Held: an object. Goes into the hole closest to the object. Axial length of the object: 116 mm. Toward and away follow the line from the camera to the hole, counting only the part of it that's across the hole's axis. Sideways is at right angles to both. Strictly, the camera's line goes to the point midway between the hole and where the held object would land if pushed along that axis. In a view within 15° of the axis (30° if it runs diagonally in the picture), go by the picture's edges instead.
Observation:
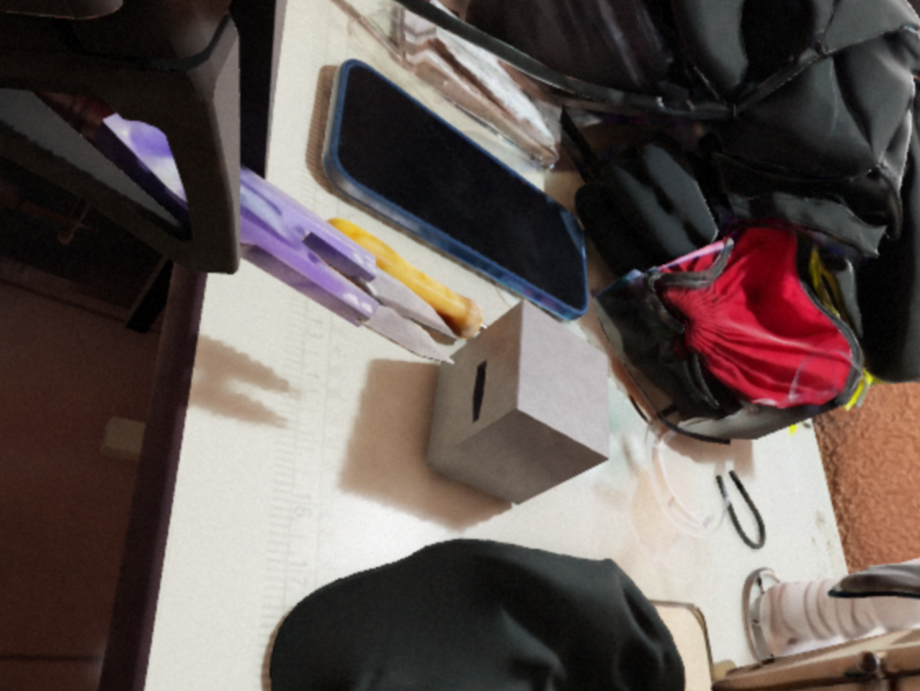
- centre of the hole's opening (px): (478, 391)
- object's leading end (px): (455, 352)
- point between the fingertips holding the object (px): (228, 234)
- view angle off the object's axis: 64°
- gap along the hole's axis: 22.6 mm
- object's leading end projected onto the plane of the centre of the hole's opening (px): (502, 379)

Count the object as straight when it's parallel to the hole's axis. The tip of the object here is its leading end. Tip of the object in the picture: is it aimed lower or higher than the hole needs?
lower

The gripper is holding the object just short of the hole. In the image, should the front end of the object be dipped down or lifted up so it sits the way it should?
up

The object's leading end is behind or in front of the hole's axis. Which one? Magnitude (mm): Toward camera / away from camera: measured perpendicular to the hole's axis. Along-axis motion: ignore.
in front, 13.0 mm

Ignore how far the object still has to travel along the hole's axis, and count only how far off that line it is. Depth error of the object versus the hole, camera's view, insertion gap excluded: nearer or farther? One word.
nearer

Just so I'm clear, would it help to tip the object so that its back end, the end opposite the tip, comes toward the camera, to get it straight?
No

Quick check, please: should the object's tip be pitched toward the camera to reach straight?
Yes
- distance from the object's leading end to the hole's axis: 15.9 mm
